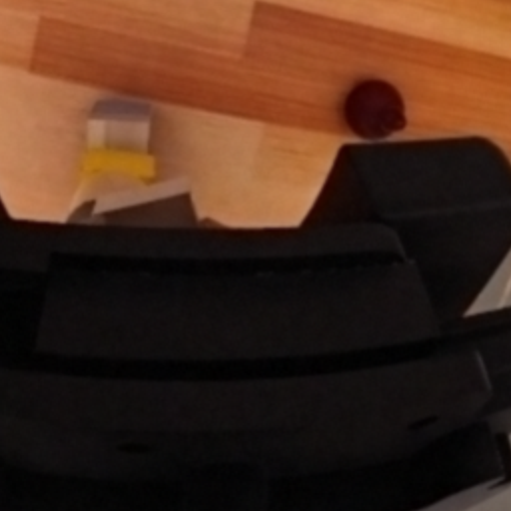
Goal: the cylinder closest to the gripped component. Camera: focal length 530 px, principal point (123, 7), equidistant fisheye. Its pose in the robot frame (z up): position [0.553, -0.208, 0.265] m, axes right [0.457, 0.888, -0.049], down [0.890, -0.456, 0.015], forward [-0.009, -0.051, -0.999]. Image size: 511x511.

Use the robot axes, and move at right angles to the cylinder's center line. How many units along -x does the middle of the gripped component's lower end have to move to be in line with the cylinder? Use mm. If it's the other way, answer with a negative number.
+1

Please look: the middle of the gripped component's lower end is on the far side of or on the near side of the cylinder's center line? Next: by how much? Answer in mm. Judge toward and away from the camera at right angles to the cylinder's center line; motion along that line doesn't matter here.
7 mm to the near side

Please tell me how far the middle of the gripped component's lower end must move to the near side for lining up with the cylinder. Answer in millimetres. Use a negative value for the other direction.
-7

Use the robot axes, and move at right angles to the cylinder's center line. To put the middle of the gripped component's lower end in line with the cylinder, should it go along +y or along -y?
-y

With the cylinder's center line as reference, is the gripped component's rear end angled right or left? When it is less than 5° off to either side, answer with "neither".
neither

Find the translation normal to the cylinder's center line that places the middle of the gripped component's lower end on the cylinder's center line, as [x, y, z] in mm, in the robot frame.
[-1.4, -16.1, 0.0]

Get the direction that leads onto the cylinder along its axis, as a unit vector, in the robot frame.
[0.00, 0.00, -1.00]

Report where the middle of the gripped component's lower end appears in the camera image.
(153, 226)

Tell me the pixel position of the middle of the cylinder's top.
(107, 238)

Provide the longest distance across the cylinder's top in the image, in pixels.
92

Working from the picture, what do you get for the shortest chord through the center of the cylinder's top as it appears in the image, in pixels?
80

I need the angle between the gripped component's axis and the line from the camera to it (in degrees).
24

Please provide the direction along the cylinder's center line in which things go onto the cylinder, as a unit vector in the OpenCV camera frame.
[0.05, -0.01, 1.00]

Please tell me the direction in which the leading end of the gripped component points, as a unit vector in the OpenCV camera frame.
[0.06, -0.01, 1.00]

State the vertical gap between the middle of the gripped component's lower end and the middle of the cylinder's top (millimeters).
3

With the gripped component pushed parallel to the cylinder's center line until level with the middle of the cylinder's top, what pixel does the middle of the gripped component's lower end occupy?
(153, 222)

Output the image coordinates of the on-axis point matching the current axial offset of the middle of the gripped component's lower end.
(107, 242)
